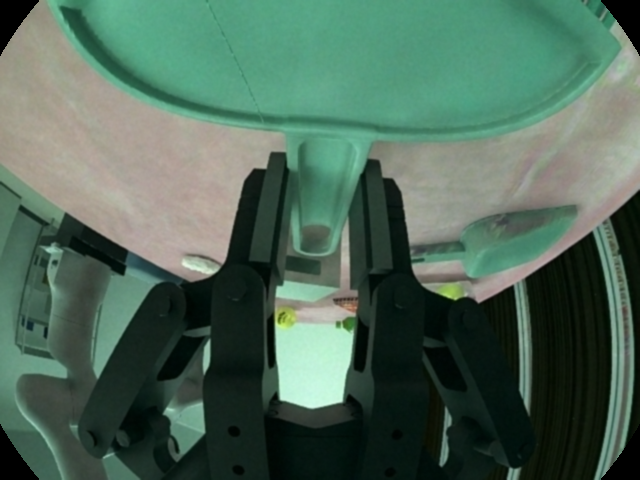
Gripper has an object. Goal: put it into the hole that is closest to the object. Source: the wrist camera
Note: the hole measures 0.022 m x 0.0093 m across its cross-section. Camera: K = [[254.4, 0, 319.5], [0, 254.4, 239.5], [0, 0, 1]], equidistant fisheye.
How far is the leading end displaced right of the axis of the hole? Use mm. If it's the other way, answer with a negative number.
0.2
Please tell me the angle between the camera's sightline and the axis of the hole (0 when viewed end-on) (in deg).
22.8°
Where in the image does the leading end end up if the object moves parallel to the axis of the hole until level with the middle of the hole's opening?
[303, 260]
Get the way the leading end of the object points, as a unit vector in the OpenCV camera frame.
[-0.07, 0.42, 0.91]
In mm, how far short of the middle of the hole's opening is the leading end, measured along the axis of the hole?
20.3 mm
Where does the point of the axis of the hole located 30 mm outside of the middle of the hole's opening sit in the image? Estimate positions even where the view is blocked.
[319, 248]
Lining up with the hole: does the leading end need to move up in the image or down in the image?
down
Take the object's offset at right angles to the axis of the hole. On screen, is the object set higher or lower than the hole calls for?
higher
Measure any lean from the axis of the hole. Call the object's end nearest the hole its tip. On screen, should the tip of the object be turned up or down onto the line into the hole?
up
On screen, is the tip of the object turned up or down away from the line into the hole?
down
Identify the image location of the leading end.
[314, 248]
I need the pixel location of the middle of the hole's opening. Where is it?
[303, 265]
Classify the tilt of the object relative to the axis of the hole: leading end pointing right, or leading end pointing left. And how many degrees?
right, 15.2°
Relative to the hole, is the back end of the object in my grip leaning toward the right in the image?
No
